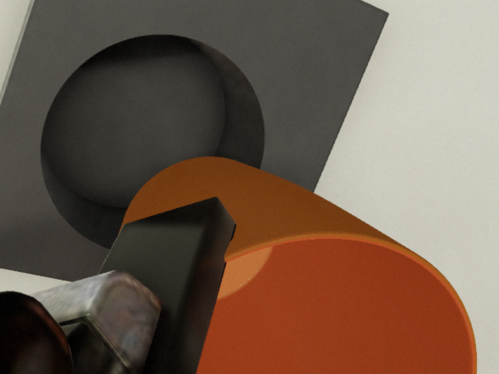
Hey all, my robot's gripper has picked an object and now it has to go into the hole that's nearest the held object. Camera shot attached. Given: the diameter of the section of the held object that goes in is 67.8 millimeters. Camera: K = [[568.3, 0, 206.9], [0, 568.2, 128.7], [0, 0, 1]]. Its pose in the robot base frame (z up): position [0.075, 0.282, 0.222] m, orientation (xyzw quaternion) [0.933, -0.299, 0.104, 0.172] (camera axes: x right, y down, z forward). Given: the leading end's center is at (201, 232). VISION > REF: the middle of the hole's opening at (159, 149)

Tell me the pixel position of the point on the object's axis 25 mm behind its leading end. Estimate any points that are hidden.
(221, 273)
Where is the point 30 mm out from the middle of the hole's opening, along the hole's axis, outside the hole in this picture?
(184, 184)
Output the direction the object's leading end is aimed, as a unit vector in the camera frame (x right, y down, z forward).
[-0.22, -0.28, 0.93]
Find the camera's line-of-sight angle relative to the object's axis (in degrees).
30°
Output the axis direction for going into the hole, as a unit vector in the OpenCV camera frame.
[-0.30, -0.26, 0.92]
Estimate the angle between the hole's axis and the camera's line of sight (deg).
21°
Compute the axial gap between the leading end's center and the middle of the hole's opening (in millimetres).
3.5 mm
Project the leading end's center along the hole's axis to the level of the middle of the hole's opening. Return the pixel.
(198, 227)
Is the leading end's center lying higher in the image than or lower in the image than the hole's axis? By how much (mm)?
lower, 27.4 mm
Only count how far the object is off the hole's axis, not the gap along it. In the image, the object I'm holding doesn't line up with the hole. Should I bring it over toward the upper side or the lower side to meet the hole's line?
upper
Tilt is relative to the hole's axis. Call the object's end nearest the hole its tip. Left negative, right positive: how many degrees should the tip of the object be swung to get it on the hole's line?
-4°
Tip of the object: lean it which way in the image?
Left
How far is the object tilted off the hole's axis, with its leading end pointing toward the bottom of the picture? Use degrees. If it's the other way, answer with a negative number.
-1
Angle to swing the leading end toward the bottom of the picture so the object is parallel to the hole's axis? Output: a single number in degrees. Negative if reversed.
1
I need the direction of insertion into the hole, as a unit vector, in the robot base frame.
[0.00, 0.00, -1.00]
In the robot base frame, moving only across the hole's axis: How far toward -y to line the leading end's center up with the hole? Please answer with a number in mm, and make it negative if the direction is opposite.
-29.7
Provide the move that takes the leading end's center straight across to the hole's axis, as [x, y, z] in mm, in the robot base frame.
[4.7, 29.7, 0.0]
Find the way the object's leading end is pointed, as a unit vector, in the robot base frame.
[0.07, -0.03, -1.00]
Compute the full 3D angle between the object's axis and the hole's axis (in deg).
4°
